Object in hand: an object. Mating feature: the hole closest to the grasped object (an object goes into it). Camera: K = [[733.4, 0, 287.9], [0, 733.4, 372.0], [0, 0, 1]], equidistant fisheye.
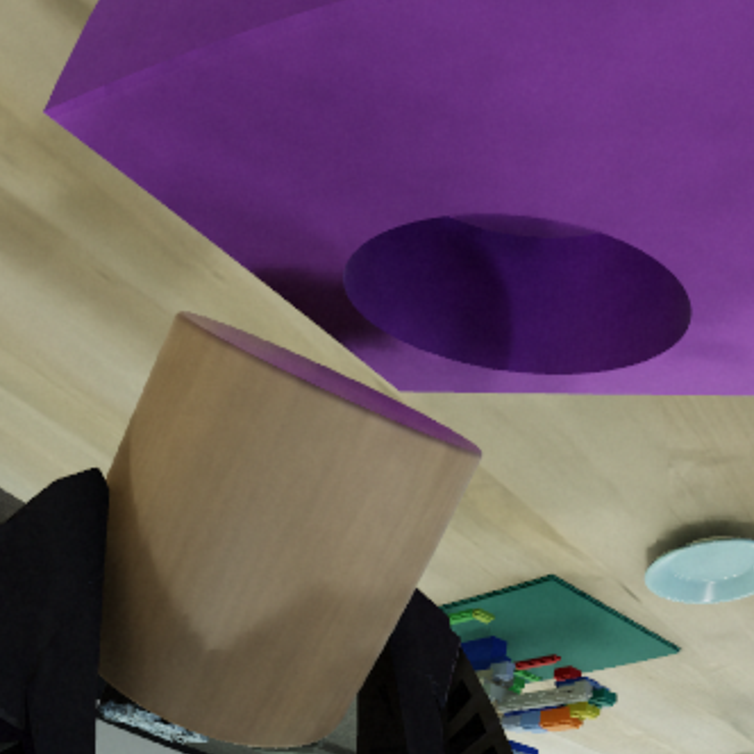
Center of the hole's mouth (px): [515, 310]
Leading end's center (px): [332, 378]
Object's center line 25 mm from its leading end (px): [273, 505]
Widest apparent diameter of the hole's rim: 349 px
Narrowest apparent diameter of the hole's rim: 155 px
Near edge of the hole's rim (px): [552, 220]
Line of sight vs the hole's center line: 65 degrees
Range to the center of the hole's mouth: 12.8 cm
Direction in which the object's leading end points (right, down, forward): [0.42, -0.91, -0.08]
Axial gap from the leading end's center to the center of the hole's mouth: 15.7 mm
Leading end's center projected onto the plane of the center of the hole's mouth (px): [349, 297]
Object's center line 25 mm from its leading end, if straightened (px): [302, 519]
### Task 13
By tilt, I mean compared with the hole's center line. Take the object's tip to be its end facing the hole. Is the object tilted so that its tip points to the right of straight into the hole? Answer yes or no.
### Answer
yes
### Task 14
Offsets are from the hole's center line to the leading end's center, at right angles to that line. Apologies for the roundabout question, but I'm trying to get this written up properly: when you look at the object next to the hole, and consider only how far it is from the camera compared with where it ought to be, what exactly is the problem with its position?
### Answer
It's too far from the camera
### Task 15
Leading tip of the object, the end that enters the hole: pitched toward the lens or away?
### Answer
Toward the lens
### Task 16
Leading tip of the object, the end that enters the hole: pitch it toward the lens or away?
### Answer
Away
